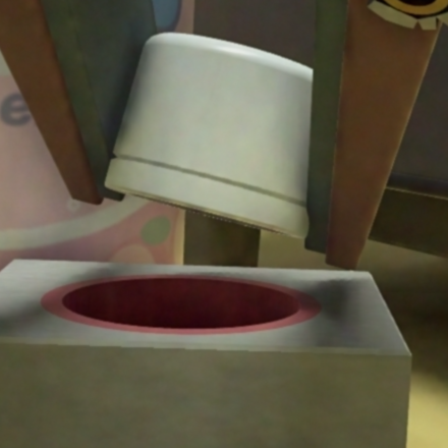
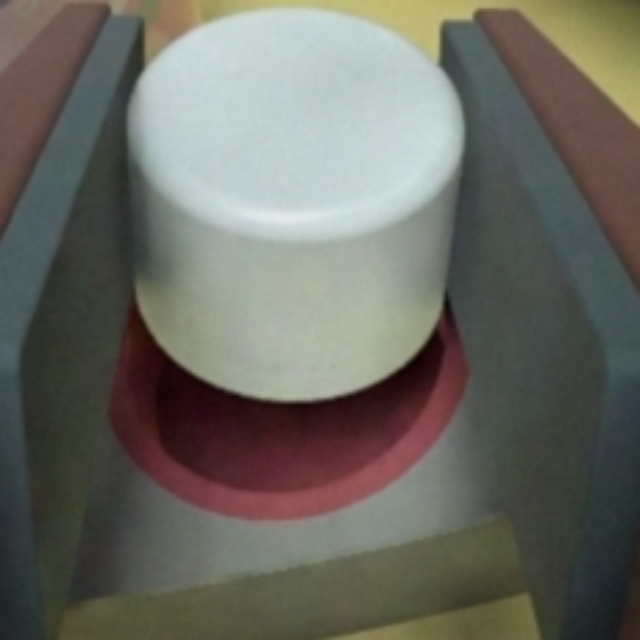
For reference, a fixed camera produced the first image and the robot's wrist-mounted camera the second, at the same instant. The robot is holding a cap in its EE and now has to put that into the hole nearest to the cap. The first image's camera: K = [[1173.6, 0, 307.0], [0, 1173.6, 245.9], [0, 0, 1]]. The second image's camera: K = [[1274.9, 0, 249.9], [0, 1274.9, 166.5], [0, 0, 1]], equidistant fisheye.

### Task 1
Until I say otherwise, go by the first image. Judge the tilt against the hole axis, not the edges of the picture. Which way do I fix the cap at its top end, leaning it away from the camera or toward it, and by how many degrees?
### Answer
Toward the camera, 9°
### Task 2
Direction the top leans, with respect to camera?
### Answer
Away from the camera.
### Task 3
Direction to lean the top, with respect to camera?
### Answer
Toward the camera.
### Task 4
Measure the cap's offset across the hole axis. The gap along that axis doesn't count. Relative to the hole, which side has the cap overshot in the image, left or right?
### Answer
Right
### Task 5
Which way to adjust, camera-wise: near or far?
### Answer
Far.
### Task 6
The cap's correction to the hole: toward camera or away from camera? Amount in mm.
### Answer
Away from camera, 1 mm.
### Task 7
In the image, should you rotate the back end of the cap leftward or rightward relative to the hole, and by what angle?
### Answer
Leftward, 13°
